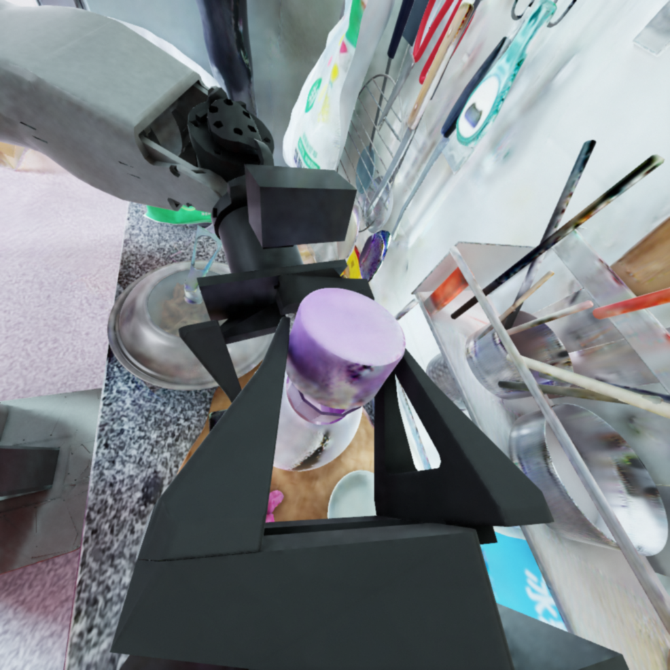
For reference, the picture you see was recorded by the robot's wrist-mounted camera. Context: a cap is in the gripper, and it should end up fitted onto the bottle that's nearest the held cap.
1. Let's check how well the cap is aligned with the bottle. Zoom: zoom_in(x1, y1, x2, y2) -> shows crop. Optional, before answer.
zoom_in(230, 280, 410, 460)
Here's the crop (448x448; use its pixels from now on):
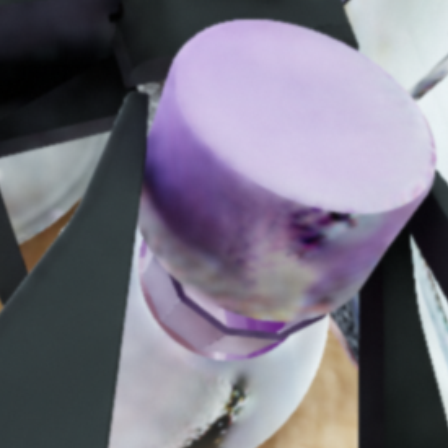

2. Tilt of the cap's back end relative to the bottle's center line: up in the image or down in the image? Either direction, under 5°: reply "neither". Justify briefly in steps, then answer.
Leading end at (258, 205)
20 mm back along its center line: (294, 133)
If it were straight, that would be at (292, 164)
The difference has a component of 34.2 px up in the image
At about 5.35 px/mm, that's 34.2 / 5.35 = 6.4 mm
Its back end leans asin(6.4 / 20) = 19° that way, so its leading end points down in the image
=> Up

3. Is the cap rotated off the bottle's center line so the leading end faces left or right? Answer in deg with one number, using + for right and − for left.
-3

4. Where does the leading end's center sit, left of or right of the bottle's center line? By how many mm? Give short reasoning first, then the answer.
Leading end at (258, 205), bottle at (259, 235)
Gap along the axis ≈ 11.4 mm
Pushed straight on, it lands at (242, 224)
Its miss has a component of 17.1 px left
Scale that way ≈ 4.59 px/mm
Offset = 17.1 / 4.59 = 3.7 mm
=> Left, 3.7 mm

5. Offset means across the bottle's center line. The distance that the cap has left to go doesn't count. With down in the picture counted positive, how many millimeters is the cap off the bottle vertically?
-2.1 mm
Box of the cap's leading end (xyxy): [130, 118, 373, 323]
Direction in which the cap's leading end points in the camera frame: [-0.32, 0.69, 0.65]
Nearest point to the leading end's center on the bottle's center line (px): (276, 218)
